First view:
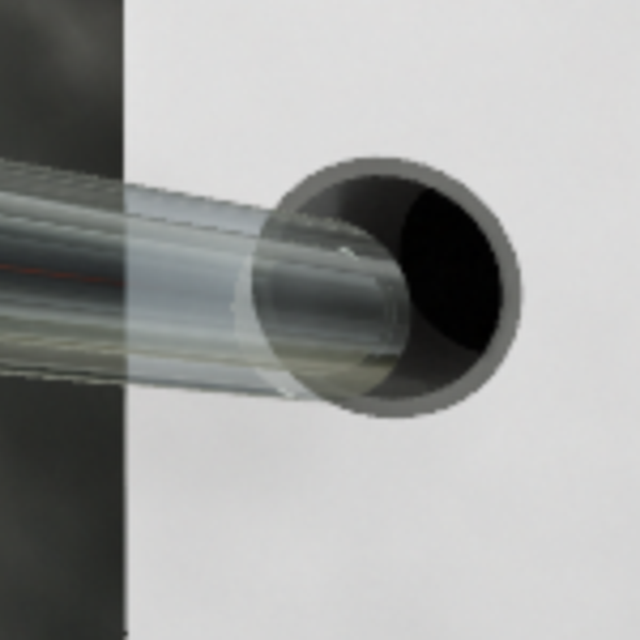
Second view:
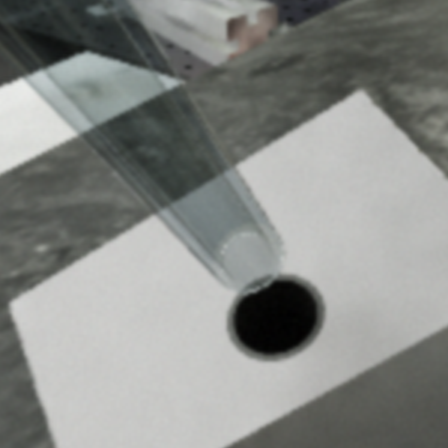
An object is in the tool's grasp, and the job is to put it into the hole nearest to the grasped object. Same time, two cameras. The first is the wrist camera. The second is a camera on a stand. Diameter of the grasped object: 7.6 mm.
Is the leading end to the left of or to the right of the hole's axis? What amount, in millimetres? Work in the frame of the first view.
0.0 mm
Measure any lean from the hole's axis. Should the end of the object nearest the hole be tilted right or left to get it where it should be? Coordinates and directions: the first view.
left
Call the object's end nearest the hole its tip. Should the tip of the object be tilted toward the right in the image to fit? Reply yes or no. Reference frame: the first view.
no
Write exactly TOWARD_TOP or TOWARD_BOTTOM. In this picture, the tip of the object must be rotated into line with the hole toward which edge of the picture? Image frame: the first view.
TOWARD_TOP
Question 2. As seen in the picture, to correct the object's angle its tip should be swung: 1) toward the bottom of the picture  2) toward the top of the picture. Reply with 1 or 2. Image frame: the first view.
2
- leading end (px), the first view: (322, 310)
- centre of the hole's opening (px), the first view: (384, 287)
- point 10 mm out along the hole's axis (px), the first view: (334, 299)
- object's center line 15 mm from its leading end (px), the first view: (165, 289)
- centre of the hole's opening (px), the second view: (274, 316)
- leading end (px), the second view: (249, 258)
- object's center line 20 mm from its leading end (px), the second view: (179, 170)
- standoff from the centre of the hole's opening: 12.3 mm
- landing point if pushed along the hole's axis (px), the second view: (277, 314)
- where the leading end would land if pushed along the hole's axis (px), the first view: (384, 294)
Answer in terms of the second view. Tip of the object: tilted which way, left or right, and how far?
5° to the right
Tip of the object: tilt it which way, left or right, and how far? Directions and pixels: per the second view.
5° to the left
